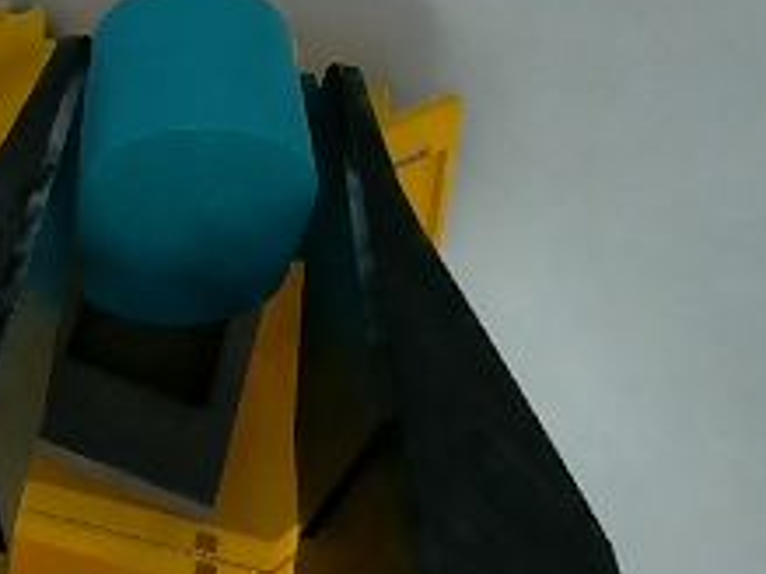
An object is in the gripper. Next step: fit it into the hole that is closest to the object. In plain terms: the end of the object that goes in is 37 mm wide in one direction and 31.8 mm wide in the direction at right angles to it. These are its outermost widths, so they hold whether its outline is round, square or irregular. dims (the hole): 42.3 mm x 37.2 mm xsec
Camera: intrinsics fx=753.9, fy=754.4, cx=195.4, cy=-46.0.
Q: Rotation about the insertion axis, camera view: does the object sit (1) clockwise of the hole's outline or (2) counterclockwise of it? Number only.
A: 2

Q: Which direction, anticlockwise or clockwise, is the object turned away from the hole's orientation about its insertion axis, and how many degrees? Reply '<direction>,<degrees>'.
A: anticlockwise,19.5

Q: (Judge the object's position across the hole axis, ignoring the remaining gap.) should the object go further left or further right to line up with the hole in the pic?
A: further left

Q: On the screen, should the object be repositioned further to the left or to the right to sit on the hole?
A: It should be repositioned further to the left.

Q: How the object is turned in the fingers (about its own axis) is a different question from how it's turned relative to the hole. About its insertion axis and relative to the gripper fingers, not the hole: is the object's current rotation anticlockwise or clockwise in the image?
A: anticlockwise

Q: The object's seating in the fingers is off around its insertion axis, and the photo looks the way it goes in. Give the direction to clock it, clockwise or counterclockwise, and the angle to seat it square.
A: clockwise, 6.1°

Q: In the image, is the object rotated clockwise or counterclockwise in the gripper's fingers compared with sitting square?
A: counterclockwise

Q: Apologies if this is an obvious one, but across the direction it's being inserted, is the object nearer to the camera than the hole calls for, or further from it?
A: nearer

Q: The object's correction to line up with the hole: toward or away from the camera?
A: Away

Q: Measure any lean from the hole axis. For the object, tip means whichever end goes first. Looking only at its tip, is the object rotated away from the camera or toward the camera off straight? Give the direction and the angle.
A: Toward the camera, 4.4°
